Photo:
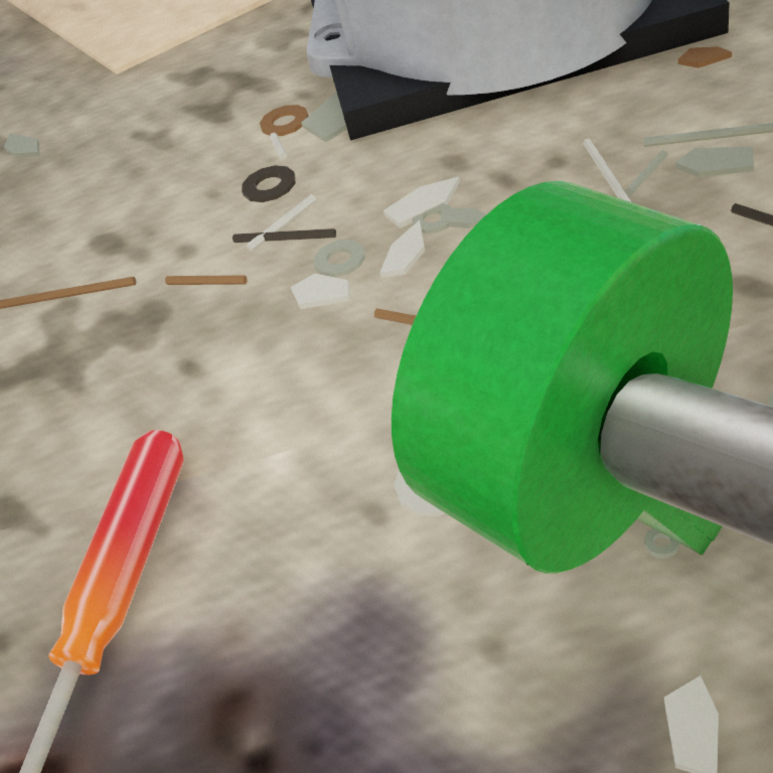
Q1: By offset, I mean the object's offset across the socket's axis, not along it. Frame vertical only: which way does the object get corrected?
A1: Toward the top

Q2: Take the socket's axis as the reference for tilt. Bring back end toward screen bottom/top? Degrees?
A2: Toward screen bottom, 6°

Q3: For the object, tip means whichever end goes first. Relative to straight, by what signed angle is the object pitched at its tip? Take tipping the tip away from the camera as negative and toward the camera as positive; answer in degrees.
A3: -7°

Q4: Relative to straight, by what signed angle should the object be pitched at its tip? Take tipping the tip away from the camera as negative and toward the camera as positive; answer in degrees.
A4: +7°

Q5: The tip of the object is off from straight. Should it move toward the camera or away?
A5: toward

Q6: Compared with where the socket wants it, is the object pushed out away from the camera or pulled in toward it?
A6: Pulled in
